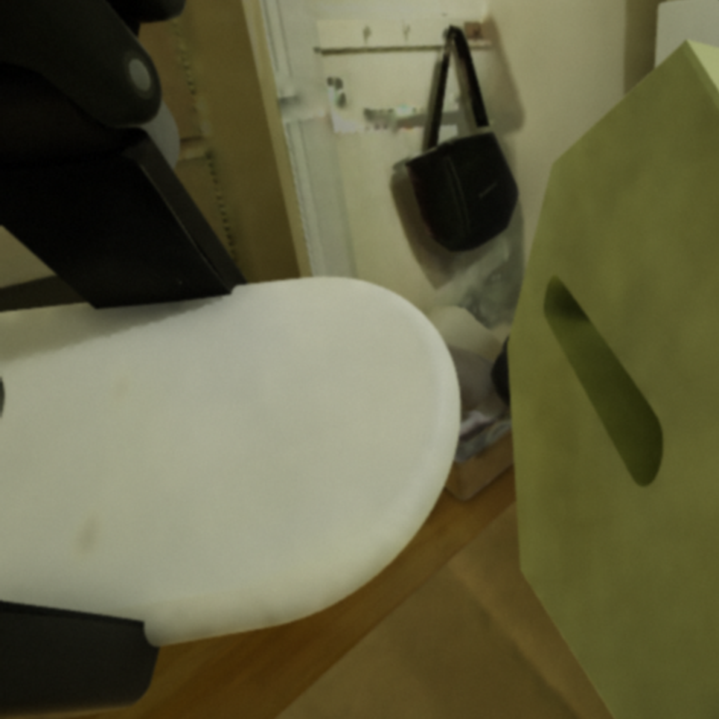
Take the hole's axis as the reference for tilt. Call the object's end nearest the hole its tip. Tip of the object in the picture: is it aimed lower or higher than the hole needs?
higher

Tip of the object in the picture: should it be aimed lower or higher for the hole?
lower

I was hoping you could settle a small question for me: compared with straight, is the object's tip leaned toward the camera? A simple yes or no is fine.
Yes

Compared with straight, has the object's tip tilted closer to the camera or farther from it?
Closer to the camera.

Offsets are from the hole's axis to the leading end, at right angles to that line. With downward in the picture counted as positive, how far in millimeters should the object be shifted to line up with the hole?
-8.2 mm

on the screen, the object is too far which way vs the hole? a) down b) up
a
